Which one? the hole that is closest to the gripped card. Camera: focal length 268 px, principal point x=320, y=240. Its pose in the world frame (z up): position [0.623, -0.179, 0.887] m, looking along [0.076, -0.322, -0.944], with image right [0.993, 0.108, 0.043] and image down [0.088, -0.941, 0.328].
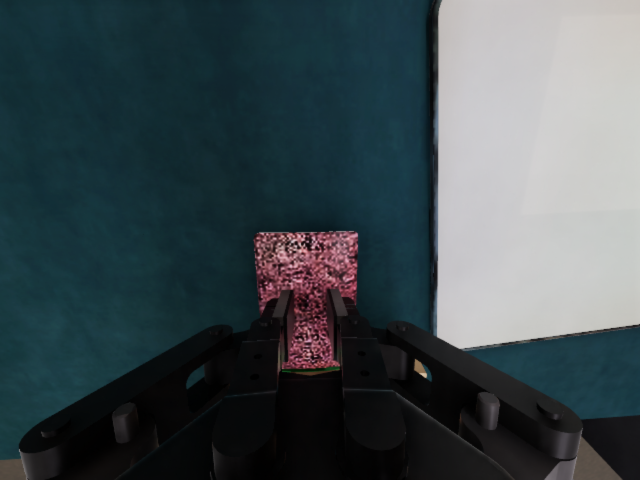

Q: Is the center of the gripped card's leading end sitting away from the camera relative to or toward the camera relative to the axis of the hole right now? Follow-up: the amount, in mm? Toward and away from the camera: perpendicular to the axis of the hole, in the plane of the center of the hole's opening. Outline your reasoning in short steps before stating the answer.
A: Leading end at x=309, y=367, hole at x=308, y=368
Gap along the axis ≈ 0.7 mm
Pushed straight in, it lands at x=309, y=368
Its miss has a component of 0.7 px away from the camera
Scale that way ≈ 1.24 px/mm
Offset = 0.7 / 1.24 = 0.6 mm
=> Away, 0.6 mm
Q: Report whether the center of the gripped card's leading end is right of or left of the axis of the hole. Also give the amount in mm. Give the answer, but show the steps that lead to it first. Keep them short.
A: Leading end at x=309, y=367, hole at x=308, y=368
Gap along the axis ≈ 0.7 mm
Pushed straight in, it lands at x=309, y=368
Its miss has a component of 1.0 px right
Scale that way ≈ 1.59 px/mm
Offset = 1.0 / 1.59 = 0.6 mm
=> Right, 0.6 mm
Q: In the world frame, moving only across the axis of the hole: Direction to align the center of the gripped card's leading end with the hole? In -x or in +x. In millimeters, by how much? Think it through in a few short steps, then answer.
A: Move right ≈ -0.6 mm, along [0.99, 0.11, -0.01]
Move away from the camera ≈ -0.6 mm, along [-0.01, 0.00, -1.00]
x: -0.6 × 0.99 + -0.6 × -0.01 = -0.6 mm
=> -x, 0.6 mm
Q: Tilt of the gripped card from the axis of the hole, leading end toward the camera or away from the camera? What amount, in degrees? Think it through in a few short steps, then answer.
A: If it were straight, the gripped card would be seen about 45° from end-on
It's seen about 49° from end-on
Its tail end leans 49 - 45 = 4° away from the camera, so its leading end points toward the camera
=> Toward, 4 deg
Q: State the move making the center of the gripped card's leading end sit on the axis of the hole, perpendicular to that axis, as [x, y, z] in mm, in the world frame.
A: [-0.6, -0.1, 0.6]
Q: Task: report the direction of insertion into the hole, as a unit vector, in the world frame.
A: [0.11, -0.99, 0.00]
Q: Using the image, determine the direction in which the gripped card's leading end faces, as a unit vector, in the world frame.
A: [0.12, -0.99, 0.06]
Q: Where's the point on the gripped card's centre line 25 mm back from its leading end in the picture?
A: x=308, y=332
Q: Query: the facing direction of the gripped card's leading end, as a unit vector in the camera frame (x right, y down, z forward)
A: [0.01, 0.96, 0.27]
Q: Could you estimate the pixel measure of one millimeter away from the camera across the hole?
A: 1.2
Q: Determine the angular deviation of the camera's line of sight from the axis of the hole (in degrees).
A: 45 deg
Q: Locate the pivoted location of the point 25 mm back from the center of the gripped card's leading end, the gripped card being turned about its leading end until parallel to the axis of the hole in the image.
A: x=308, y=334
